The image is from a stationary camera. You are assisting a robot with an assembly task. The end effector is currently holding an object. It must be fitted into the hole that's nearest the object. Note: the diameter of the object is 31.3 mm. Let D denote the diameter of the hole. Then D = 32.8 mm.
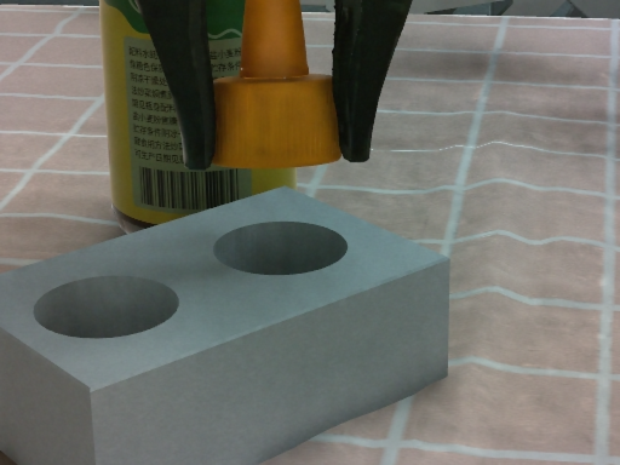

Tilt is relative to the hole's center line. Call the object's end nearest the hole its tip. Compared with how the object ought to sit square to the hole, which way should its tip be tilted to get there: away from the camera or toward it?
Away from the camera
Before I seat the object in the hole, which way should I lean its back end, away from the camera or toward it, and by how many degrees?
Toward the camera, by 14 degrees.
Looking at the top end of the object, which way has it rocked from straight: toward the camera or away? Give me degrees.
Away from the camera, 14°
